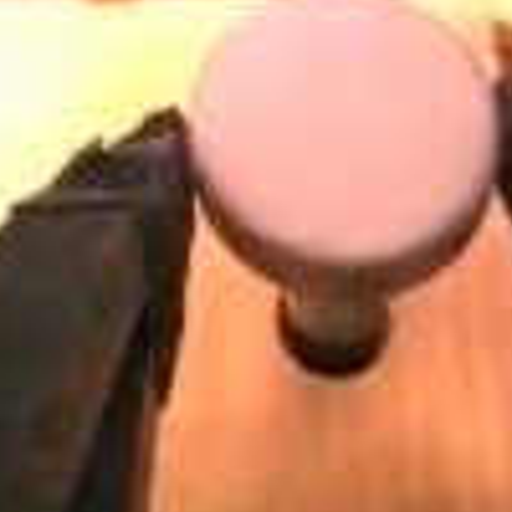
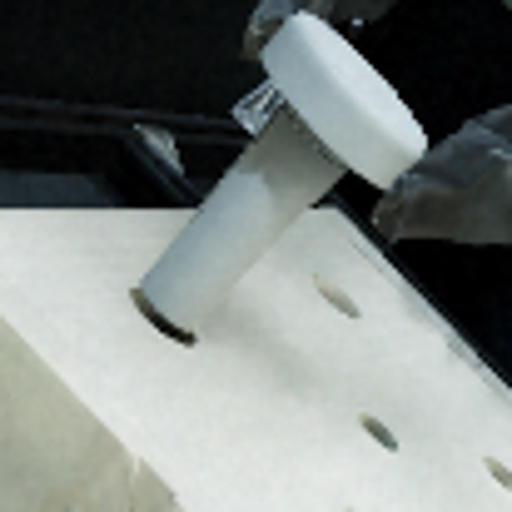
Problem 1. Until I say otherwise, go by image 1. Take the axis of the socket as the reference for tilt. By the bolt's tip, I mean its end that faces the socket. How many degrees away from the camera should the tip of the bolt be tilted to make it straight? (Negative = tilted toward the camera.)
-4°

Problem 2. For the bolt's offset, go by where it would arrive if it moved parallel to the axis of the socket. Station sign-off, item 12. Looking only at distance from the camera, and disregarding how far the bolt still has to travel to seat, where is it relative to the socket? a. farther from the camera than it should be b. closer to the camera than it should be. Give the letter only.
a

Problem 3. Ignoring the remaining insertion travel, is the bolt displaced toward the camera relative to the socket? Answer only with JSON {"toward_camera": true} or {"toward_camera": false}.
{"toward_camera": false}

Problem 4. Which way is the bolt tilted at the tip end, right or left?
Right

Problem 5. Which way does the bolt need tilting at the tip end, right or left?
Left
